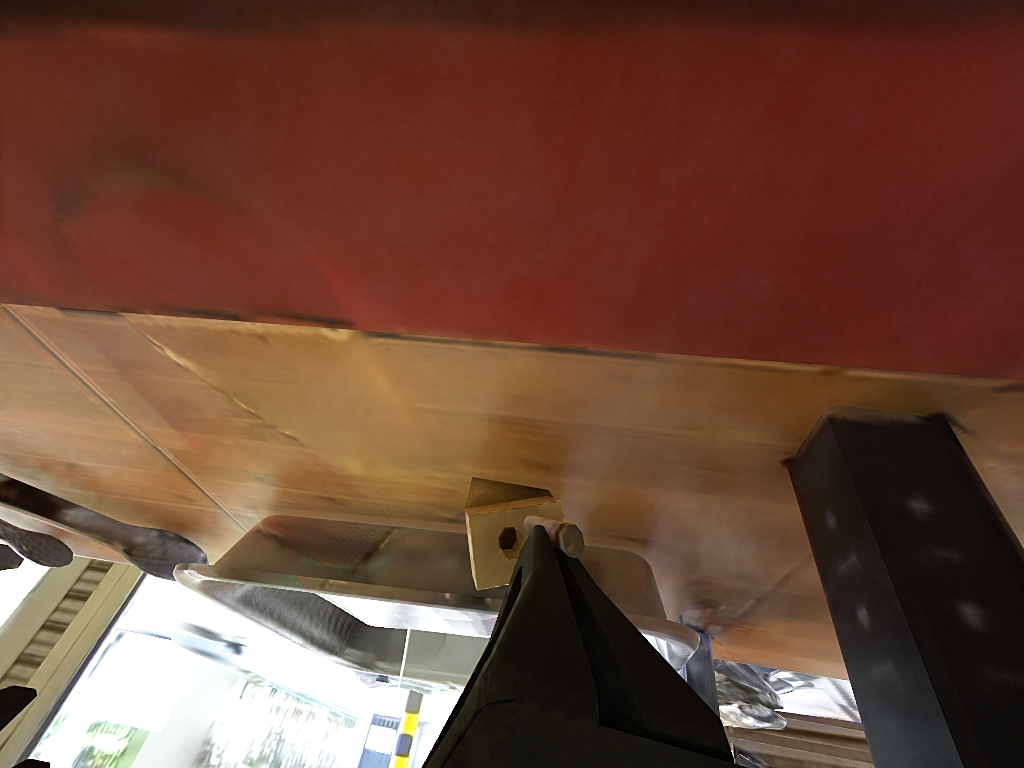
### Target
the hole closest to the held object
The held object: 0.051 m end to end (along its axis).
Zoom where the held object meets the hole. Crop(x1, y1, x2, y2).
crop(450, 440, 600, 590)
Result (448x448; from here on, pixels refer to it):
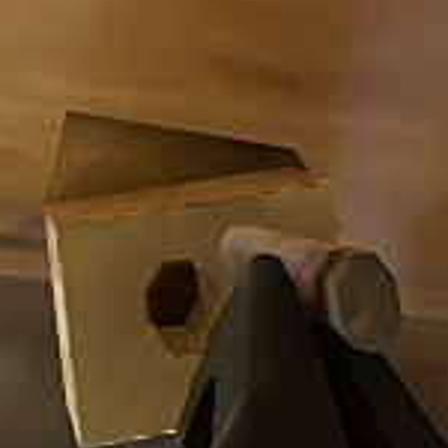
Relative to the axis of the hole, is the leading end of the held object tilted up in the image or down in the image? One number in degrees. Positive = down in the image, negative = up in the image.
+4
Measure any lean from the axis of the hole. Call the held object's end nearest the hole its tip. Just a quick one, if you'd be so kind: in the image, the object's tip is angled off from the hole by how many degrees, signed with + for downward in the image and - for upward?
+4°
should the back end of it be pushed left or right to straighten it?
left
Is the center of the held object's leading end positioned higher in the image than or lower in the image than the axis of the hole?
Higher
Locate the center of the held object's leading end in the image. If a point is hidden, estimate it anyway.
(240, 260)
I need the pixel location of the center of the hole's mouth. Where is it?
(184, 307)
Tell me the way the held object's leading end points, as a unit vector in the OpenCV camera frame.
[-0.22, 0.22, 0.95]
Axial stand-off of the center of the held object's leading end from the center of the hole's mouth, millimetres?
Hard to tell from nearly end-on: roughly 30 to 54 mm. A side view would settle it.
